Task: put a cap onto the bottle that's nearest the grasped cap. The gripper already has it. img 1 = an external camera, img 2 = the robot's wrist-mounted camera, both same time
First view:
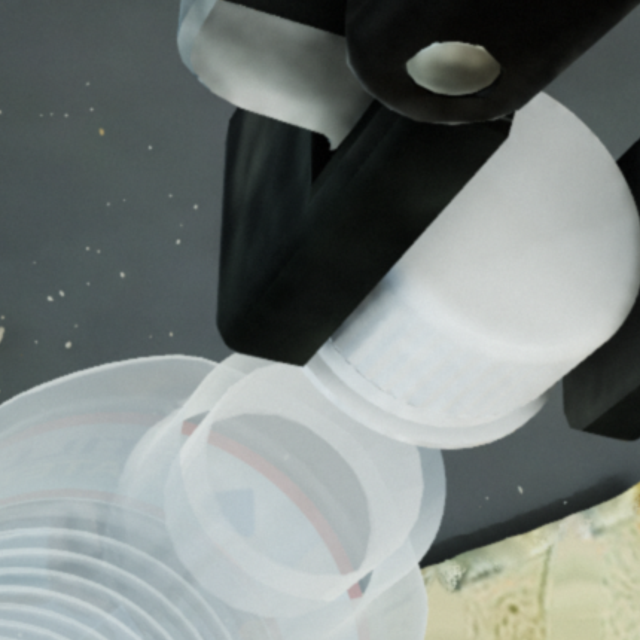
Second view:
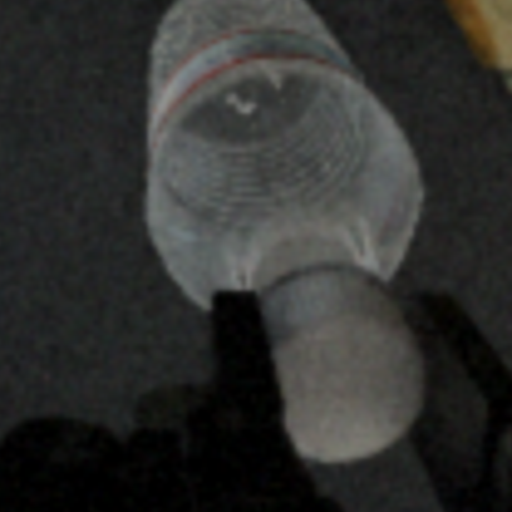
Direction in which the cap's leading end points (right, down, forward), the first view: [-0.50, 0.36, 0.79]
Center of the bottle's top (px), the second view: [308, 289]

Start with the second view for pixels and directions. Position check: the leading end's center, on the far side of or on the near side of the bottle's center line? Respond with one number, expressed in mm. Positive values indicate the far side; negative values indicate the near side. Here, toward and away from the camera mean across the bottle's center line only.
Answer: -5

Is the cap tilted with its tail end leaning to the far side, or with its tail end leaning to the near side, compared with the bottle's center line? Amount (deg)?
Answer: 0°
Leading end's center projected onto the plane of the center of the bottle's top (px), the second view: [300, 267]
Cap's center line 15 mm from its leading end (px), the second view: [339, 385]
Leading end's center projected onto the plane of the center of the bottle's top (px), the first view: [302, 422]
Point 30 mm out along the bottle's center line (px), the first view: [447, 339]
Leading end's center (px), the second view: [322, 338]

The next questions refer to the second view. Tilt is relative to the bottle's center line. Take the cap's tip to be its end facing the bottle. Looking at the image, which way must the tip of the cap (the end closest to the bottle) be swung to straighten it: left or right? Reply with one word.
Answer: right

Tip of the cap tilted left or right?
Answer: Left
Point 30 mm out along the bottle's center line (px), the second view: [333, 369]
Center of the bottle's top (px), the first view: [317, 466]
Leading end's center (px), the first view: [417, 299]

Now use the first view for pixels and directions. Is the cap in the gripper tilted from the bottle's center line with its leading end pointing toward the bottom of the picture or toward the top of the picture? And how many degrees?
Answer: Down, 1°

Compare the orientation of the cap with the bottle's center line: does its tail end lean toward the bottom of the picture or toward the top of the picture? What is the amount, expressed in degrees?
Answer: Up, 1°

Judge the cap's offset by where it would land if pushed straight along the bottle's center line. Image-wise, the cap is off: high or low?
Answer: High

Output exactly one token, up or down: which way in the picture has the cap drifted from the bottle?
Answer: up
